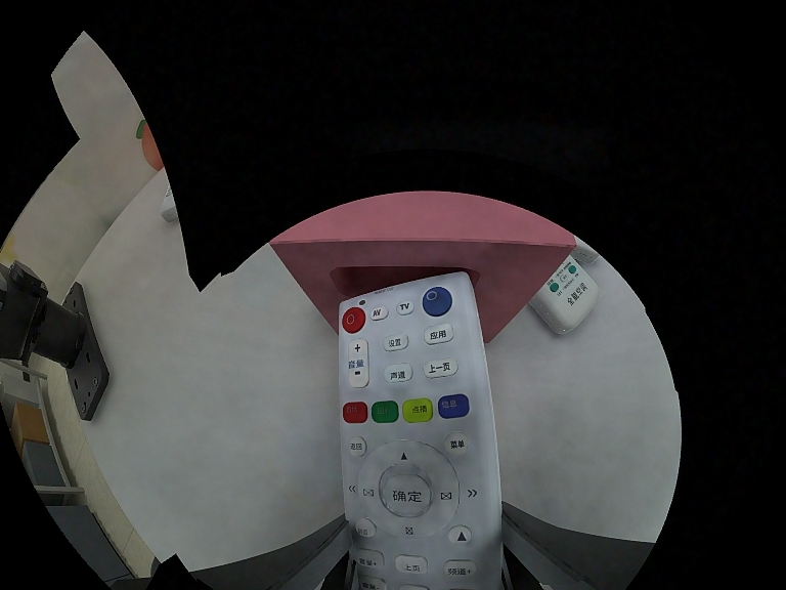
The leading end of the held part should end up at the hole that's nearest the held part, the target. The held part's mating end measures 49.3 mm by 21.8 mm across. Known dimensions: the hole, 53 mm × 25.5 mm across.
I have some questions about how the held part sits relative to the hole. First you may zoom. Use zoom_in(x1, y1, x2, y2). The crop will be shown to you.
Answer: zoom_in(160, 150, 600, 590)
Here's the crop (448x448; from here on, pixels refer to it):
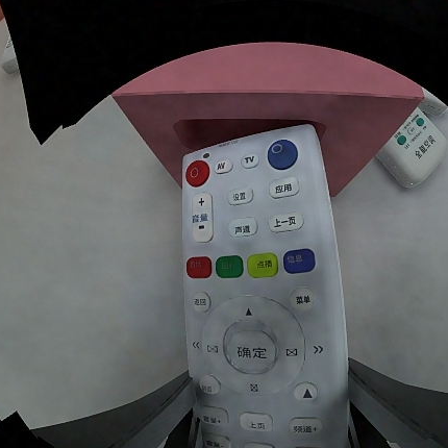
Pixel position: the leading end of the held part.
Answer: (249, 144)
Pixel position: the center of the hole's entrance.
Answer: (249, 136)
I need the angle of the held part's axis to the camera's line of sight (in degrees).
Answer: 63.5 deg
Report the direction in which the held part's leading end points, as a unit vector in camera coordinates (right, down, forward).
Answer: [-0.06, -0.90, 0.44]
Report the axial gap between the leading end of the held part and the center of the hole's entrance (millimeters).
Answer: 1.6 mm
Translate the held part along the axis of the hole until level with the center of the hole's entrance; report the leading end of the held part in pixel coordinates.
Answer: (249, 140)
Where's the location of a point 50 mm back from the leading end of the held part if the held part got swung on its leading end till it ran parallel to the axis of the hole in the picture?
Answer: (245, 287)
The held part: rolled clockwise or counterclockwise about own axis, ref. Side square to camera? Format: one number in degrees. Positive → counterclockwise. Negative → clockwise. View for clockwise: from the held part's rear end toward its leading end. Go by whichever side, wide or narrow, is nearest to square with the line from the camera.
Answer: 19.3
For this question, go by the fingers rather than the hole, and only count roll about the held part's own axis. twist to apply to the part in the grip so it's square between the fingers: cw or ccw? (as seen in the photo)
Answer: cw
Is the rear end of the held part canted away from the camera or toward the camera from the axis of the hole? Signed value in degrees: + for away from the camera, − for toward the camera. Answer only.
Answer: -1.1
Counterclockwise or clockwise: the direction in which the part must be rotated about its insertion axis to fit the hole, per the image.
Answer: clockwise
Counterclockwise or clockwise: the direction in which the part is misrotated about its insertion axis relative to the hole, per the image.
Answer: counterclockwise
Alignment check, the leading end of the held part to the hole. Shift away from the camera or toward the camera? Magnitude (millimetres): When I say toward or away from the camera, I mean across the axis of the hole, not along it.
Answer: Toward, 3.0 mm
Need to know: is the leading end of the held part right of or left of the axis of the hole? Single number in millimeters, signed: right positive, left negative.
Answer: -0.1
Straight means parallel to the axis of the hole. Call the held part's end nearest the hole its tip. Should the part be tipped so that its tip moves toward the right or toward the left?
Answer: Its tip should move toward the right.
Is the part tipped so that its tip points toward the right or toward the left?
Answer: Its tip points toward the left.
